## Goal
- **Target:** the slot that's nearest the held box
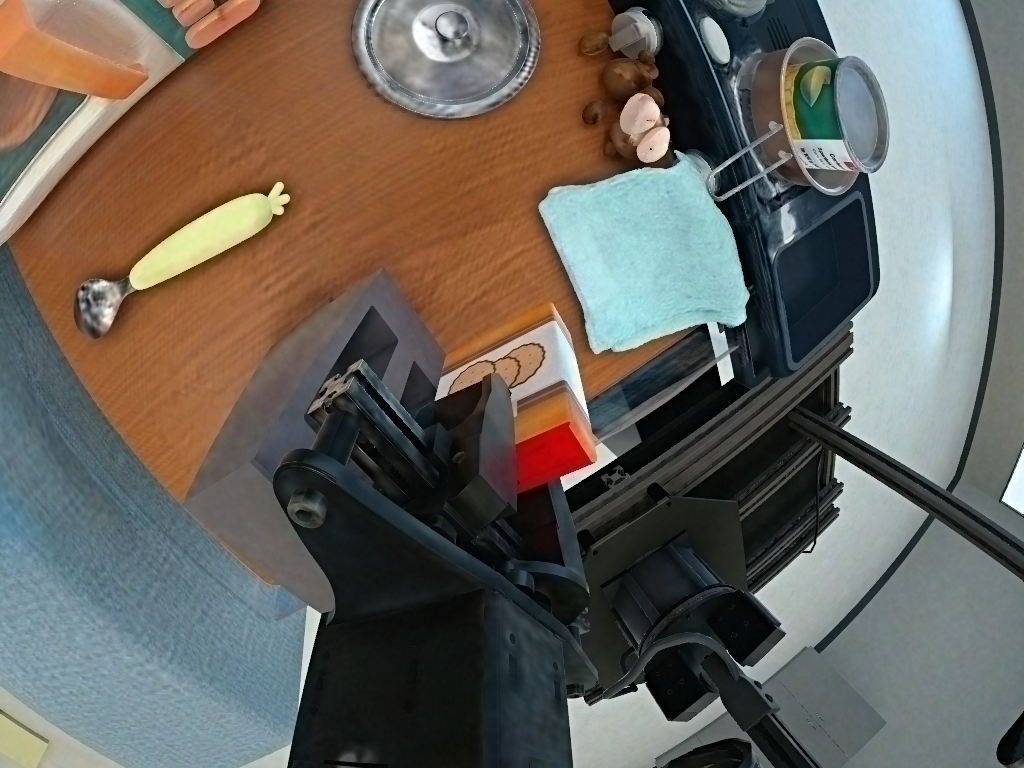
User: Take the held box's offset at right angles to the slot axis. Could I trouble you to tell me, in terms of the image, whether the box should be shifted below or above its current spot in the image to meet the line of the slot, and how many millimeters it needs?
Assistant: Above, 3.3 mm
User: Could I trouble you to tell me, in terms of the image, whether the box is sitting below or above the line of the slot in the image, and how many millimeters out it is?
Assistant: Below, 3.3 mm
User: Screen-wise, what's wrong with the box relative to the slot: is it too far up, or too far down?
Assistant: It's too far down on the screen.
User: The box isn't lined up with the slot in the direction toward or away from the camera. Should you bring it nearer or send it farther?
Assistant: Nearer
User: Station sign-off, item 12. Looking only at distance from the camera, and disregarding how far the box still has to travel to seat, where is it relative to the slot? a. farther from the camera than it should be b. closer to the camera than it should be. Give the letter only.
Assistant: a
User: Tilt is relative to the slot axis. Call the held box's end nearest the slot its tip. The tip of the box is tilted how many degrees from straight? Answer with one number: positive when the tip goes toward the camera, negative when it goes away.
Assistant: -2°
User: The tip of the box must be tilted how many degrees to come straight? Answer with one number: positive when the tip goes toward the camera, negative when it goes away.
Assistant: +2°
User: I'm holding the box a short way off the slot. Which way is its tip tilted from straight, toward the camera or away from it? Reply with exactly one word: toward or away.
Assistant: away
